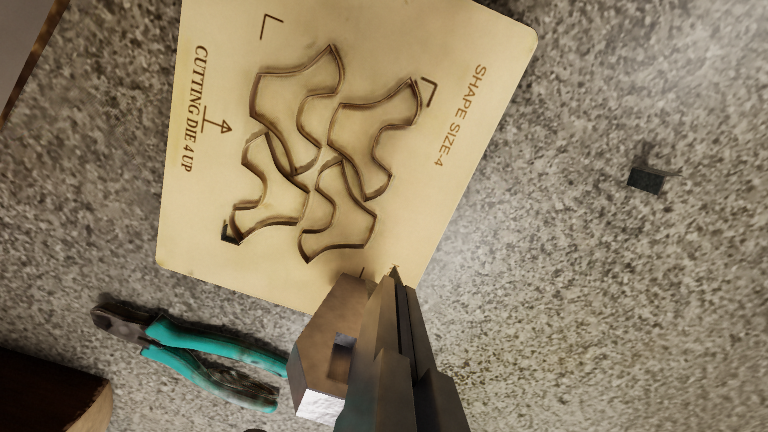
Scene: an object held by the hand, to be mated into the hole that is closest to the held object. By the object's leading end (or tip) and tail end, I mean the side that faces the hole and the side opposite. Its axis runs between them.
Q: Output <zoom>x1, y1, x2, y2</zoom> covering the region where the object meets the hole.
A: <zoom>250, 212, 470, 432</zoom>
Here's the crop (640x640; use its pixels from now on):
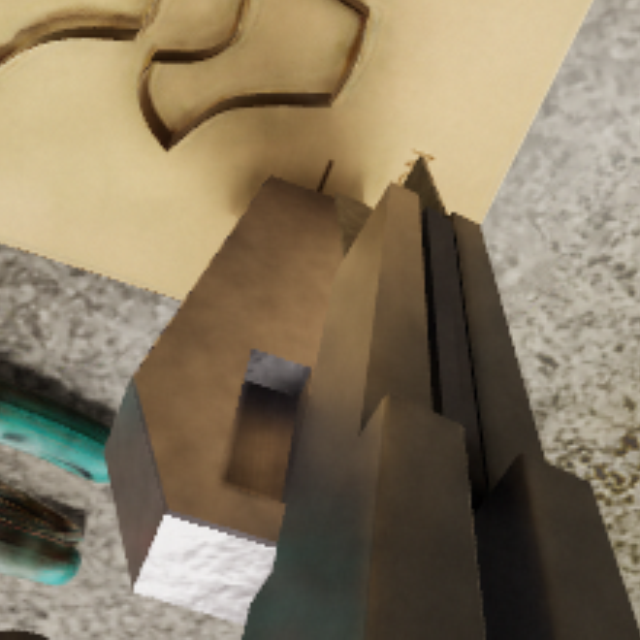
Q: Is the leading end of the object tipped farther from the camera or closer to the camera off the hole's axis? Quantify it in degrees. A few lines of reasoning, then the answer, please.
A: Leading end at (368, 247)
10 mm back along its center line: (403, 188)
If it were straight, that would be at (394, 191)
The difference has a component of 7.8 px farther from the camera
At about 3.72 px/mm, that's 7.8 / 3.72 = 2.1 mm
Its tail end leans asin(2.1 / 10) = 12° that way, so its leading end points closer to the camera
Final answer: 12° closer
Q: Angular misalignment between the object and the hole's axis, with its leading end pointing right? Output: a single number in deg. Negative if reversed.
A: -5
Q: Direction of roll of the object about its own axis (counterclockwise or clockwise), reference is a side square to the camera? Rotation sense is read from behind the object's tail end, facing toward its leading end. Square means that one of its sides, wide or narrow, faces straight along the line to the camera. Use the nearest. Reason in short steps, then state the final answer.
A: Across its leading end, its midline runs from (339, 234) to (397, 260)
Square to the camera, that would run from (340, 229) to (397, 265)
So it's rolled about 19° counterclockwise
Final answer: counterclockwise
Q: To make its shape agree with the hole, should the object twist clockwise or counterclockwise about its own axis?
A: clockwise
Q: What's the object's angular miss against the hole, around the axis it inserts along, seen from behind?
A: 5 degrees counterclockwise
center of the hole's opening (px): (269, 419)
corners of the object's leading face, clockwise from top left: (334, 195), (387, 219), (409, 309), (345, 281)
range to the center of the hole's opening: 15.0 cm
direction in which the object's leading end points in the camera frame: [-0.49, 0.86, 0.15]
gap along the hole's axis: 37.1 mm
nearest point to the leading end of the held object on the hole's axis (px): (352, 237)
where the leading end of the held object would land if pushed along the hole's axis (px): (283, 429)
